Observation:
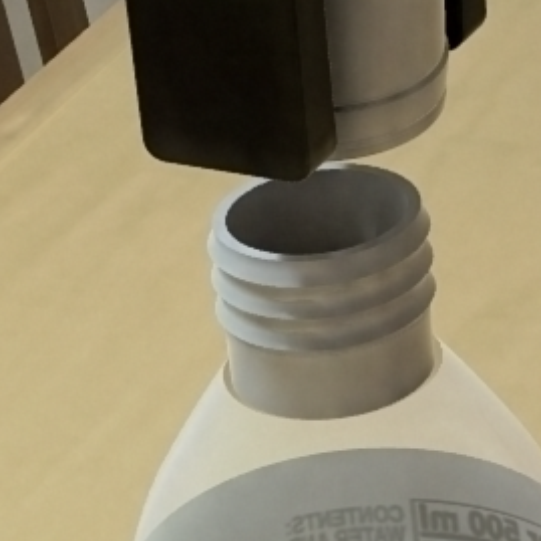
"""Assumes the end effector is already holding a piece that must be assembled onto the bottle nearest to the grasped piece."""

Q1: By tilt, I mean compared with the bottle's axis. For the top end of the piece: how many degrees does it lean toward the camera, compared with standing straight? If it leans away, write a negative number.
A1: +4°
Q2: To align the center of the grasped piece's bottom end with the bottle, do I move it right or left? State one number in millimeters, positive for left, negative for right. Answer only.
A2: 0
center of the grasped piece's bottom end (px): (304, 93)
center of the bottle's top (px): (315, 210)
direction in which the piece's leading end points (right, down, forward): [0.01, 0.77, 0.64]
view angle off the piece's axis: 61 degrees
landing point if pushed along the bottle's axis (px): (316, 211)
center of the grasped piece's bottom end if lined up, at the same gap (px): (303, 93)
